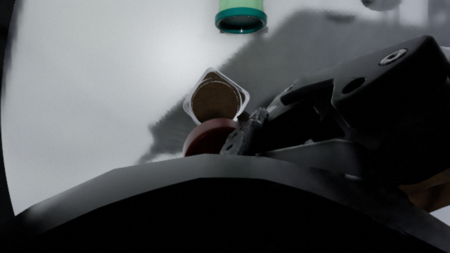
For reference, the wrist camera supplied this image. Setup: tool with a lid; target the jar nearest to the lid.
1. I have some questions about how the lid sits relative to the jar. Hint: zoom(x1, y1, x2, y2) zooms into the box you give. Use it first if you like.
zoom(100, 40, 280, 220)
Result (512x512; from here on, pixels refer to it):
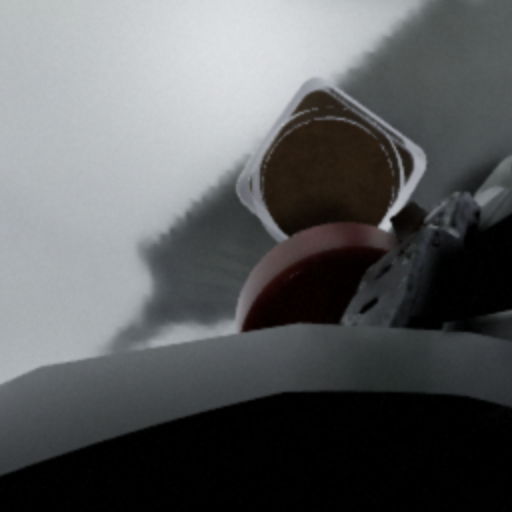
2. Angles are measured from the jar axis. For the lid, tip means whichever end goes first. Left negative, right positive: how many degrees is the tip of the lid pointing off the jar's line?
-10°
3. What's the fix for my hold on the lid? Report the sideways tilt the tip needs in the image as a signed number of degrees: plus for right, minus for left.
10°
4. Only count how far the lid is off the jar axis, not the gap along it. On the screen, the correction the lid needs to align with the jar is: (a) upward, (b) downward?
(a) upward
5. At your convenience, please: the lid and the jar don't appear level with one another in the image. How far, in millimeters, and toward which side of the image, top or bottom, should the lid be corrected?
Toward the top, 26.0 mm
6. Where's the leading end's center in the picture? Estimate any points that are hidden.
(337, 318)
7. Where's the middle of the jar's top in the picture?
(328, 185)
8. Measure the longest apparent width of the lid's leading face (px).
203 px
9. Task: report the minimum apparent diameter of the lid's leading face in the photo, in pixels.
178 px
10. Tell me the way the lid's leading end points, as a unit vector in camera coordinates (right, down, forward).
[-0.18, -0.36, 0.92]
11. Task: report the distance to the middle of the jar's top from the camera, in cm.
17.1 cm
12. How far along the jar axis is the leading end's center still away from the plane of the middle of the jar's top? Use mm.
Unclear when looking along the axis: about 16 to 34 mm. A look from the side would settle it.
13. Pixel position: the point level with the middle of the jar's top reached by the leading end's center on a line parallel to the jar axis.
(340, 287)
